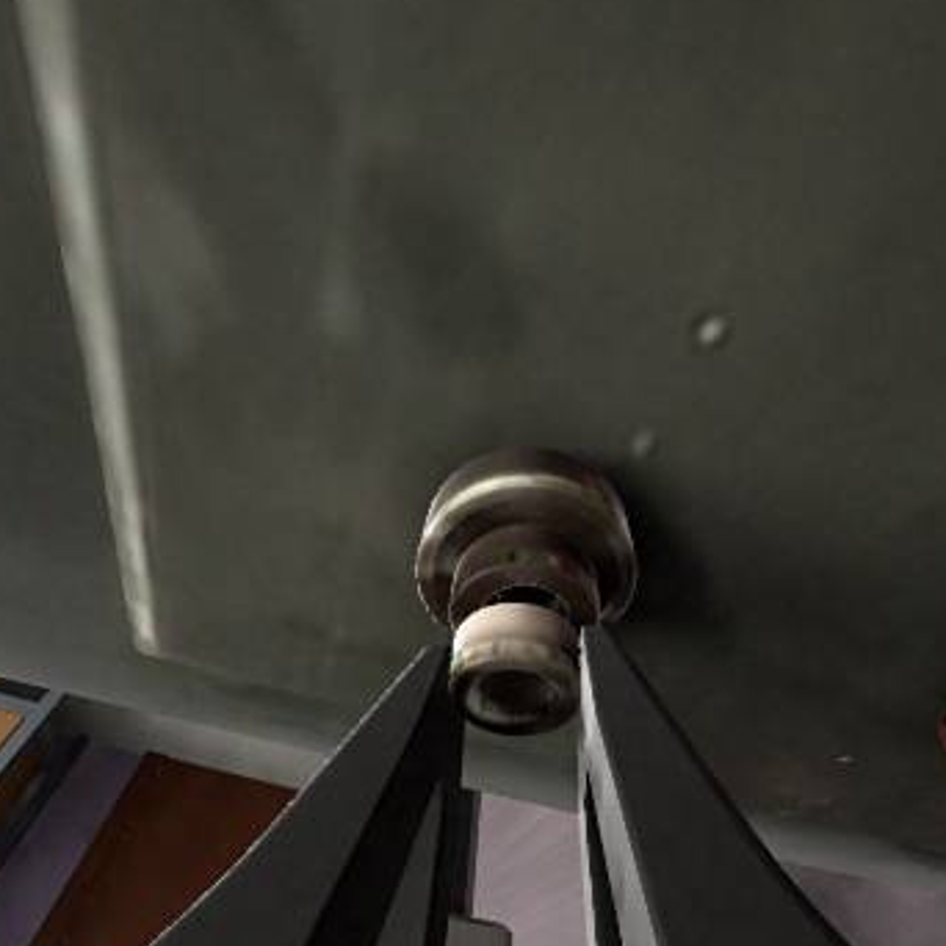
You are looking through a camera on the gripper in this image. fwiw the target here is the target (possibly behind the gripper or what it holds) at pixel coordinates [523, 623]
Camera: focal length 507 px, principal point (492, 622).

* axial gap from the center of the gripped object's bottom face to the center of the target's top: 0.9 mm
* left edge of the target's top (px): (447, 621)
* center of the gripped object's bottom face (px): (518, 644)
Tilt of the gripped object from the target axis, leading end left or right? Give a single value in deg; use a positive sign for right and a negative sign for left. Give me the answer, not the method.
1
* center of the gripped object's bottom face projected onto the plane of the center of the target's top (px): (518, 639)
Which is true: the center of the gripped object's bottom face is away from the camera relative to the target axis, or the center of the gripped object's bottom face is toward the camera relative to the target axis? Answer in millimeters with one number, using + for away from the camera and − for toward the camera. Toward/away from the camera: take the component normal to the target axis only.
2.9
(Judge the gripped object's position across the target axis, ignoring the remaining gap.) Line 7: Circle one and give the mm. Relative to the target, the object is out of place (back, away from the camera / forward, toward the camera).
Back, away from the camera, 2.9 mm
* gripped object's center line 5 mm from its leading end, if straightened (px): (517, 675)
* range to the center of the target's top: 6.3 cm
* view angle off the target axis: 45 deg
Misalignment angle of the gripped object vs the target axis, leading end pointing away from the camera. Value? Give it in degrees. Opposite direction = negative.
0
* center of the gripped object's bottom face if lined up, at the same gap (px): (523, 628)
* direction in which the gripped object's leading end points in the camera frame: [0.07, -0.70, 0.71]
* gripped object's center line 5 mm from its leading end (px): (516, 675)
